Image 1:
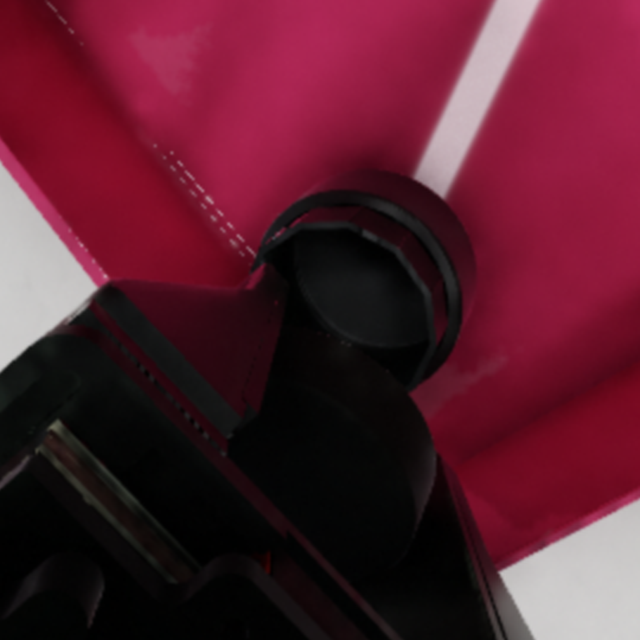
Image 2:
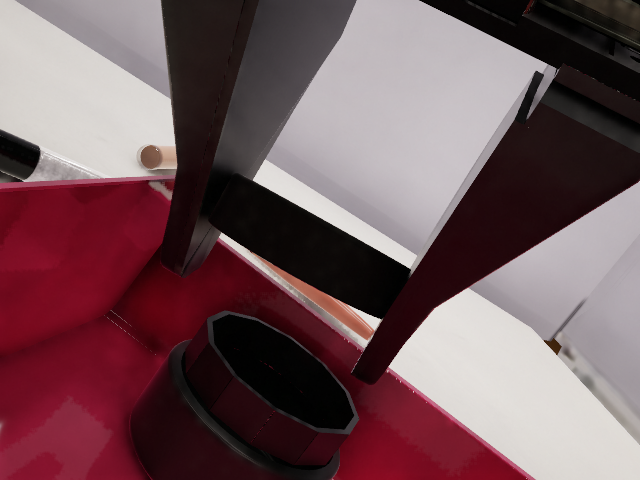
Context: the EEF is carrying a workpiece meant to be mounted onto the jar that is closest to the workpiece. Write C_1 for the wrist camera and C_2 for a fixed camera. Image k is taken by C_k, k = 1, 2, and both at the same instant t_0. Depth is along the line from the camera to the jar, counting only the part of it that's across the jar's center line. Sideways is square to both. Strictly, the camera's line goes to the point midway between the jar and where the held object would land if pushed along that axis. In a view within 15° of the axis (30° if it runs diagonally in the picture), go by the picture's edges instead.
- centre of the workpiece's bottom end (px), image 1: (312, 429)
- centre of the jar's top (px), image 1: (336, 318)
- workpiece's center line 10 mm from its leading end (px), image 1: (290, 470)
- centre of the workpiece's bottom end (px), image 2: (297, 270)
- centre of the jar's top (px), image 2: (284, 369)
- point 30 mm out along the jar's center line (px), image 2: (361, 264)
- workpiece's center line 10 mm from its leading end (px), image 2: (318, 233)
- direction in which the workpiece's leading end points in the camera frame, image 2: [-0.49, 0.87, 0.02]
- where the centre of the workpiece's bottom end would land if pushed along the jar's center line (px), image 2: (254, 331)
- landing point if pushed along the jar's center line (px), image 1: (345, 380)

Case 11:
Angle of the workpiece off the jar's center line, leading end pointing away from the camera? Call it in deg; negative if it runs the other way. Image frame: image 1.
-12

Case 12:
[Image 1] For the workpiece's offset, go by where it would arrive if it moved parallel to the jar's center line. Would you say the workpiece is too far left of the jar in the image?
No

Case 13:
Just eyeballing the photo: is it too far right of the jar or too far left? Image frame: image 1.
It's too far right.

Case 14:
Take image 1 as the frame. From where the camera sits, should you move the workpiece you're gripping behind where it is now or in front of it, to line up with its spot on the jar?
In front

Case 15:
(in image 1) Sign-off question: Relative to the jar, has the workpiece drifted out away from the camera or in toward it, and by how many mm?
Out away from the camera, 10.3 mm
